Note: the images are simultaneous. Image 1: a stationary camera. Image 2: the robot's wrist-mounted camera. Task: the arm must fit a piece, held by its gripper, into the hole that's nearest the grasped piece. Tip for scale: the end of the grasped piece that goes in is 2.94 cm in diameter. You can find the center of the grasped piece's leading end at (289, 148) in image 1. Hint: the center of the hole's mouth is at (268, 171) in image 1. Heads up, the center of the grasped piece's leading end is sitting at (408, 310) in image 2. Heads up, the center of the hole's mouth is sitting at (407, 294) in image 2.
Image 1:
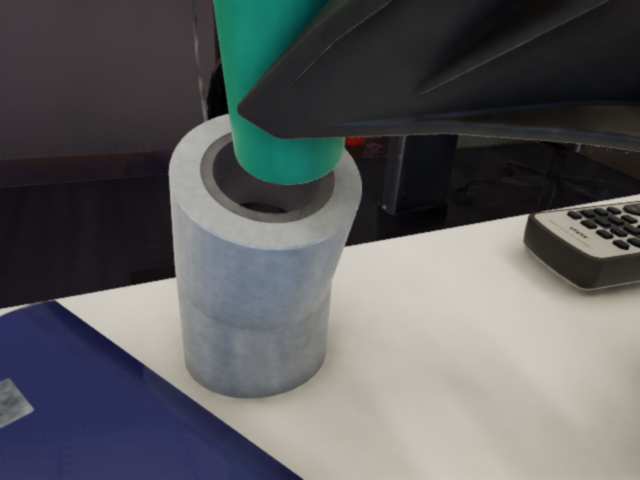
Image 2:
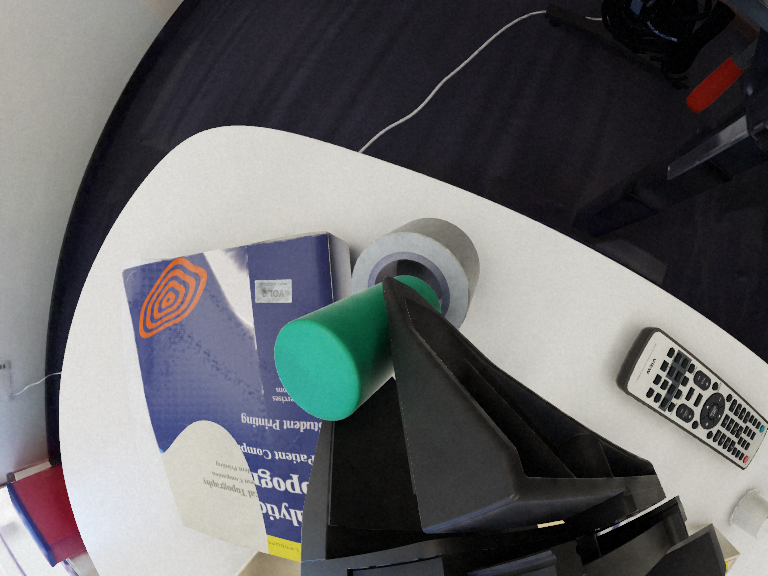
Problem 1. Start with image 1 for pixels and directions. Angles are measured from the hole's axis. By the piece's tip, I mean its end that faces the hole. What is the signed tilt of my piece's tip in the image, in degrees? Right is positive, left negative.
10°
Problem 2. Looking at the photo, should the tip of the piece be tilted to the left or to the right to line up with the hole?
To the left.
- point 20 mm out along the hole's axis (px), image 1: (277, 114)
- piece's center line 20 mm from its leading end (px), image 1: (286, 82)
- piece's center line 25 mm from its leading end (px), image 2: (378, 329)
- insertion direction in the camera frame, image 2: [0.36, -0.33, 0.87]
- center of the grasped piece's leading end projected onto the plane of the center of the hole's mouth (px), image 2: (414, 301)
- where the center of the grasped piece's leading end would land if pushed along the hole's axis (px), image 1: (284, 173)
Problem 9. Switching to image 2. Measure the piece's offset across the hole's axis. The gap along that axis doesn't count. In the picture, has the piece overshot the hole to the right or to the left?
It has overshot to the right.
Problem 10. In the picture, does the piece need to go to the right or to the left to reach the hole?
It needs to go to the left.
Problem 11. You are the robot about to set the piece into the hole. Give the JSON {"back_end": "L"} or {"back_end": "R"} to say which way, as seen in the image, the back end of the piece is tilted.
{"back_end": "L"}
